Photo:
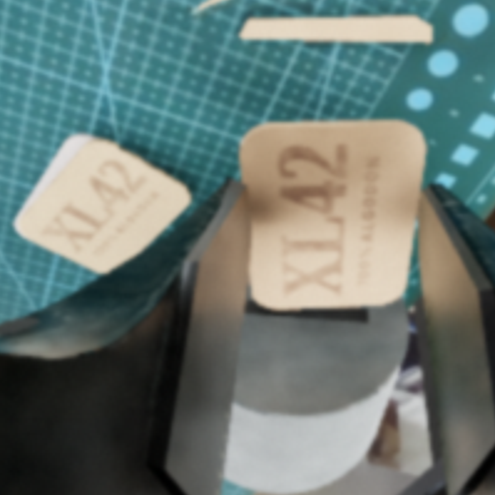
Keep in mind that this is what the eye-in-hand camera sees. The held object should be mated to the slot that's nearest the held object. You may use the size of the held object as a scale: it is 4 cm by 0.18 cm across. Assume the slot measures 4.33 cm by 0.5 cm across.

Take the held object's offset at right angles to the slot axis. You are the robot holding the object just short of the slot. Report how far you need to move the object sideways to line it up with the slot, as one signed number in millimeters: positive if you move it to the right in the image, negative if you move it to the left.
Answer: -9 mm
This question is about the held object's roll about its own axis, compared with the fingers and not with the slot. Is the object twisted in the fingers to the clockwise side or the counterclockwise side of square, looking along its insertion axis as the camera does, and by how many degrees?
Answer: the counterclockwise side, 4 degrees
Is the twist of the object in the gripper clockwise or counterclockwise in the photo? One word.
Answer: counterclockwise
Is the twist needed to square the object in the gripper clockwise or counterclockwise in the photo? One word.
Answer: clockwise
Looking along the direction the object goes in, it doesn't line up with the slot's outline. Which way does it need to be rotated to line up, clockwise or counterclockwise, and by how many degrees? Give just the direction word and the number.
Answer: clockwise 3
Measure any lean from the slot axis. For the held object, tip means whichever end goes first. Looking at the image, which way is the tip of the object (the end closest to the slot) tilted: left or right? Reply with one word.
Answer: right
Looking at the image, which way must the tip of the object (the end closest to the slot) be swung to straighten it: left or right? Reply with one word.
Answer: left
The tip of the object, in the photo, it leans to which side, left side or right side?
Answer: right
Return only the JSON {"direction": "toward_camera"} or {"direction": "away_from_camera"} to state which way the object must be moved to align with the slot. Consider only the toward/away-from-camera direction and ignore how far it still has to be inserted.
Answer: {"direction": "away_from_camera"}
